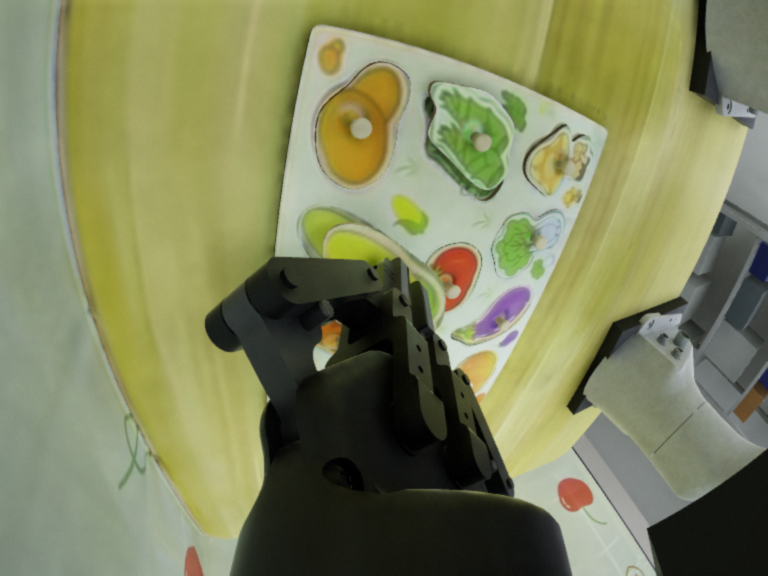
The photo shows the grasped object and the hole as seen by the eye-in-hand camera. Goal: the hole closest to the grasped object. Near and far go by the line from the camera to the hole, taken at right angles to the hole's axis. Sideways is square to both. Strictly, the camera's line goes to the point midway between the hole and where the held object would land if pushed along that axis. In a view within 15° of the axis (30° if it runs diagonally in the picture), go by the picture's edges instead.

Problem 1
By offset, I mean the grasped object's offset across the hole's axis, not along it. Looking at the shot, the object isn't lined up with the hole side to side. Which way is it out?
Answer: Right
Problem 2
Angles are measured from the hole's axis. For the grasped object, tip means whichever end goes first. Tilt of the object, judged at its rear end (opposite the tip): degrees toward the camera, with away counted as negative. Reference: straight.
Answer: 13.2°
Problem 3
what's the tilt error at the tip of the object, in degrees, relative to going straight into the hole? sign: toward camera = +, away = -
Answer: -13.2°
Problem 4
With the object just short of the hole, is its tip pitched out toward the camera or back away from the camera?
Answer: Back away from the camera
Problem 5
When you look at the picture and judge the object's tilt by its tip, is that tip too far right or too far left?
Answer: The tip is too far right.
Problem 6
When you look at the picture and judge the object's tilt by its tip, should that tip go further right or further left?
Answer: The tip should go further left.
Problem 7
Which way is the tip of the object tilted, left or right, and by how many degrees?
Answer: Right, 1.7 degrees
